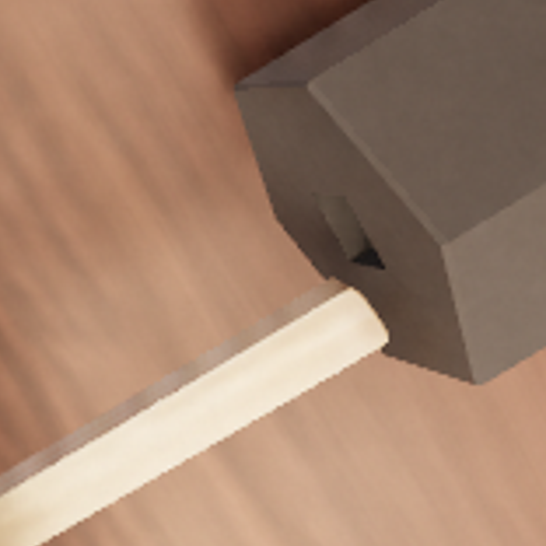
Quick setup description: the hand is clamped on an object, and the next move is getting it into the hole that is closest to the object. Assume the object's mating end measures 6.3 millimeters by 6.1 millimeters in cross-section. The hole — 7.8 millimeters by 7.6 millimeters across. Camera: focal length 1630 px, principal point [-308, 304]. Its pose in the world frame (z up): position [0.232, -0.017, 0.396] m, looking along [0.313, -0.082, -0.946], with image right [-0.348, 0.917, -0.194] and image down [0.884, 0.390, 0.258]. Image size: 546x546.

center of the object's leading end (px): [365, 305]
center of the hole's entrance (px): [348, 230]
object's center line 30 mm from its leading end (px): [81, 475]
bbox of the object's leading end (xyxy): [337, 272, 394, 340]
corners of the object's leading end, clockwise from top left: [337, 272], [359, 282], [394, 340], [371, 327]
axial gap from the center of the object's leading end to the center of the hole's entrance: 0.0028 m
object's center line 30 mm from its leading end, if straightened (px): [84, 476]
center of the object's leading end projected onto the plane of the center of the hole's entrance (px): [391, 289]
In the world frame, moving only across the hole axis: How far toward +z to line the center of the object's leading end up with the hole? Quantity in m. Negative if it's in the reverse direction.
-0.0023
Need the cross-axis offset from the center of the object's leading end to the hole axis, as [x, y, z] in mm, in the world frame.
[-3.2, -5.3, -2.3]
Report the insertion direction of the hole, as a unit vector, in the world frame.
[-0.77, 0.58, -0.26]
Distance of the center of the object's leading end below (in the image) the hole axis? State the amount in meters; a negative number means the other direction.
+0.0066
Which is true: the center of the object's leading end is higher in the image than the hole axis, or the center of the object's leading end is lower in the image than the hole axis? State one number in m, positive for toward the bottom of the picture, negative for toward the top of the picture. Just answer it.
+0.0066
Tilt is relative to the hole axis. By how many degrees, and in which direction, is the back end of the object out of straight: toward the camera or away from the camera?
6°, away from the camera
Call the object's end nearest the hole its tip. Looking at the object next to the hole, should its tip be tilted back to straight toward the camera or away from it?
Its tip should be tilted back away from the camera.
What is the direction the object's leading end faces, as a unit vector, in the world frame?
[-0.81, 0.57, -0.16]
